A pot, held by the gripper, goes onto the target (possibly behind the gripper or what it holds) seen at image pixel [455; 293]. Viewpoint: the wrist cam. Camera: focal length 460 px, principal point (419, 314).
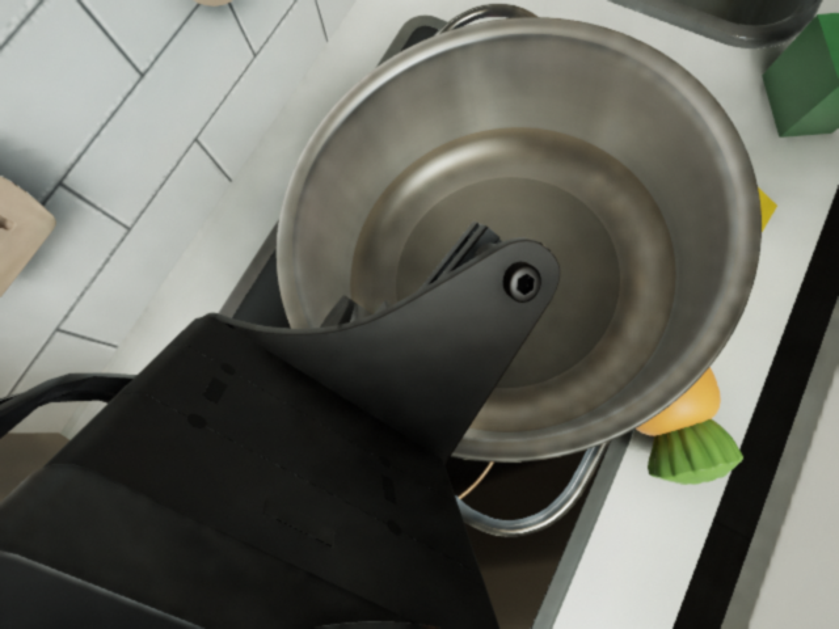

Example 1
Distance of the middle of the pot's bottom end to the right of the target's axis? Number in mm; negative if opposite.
17.0
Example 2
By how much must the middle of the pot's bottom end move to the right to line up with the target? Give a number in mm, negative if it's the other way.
-17.0
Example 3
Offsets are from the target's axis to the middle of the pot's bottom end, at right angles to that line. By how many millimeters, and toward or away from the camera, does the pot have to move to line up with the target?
4.3 mm away from the camera.
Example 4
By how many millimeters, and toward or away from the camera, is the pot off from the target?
4.3 mm toward the camera.
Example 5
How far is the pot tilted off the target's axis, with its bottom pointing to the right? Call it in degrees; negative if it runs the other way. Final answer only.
10
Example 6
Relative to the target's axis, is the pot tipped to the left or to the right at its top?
Left
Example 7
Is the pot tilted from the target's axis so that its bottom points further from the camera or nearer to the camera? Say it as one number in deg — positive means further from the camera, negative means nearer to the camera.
3
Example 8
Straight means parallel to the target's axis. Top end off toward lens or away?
toward
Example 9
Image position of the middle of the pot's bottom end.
(501, 277)
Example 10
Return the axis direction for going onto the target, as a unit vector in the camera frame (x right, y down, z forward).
[0.05, 0.24, 0.97]
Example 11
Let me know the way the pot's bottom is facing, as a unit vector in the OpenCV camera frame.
[0.23, 0.23, 0.95]
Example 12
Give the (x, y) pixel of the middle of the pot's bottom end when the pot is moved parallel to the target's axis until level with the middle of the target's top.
(488, 310)
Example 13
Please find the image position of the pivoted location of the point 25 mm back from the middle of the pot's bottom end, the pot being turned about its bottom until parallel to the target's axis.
(511, 252)
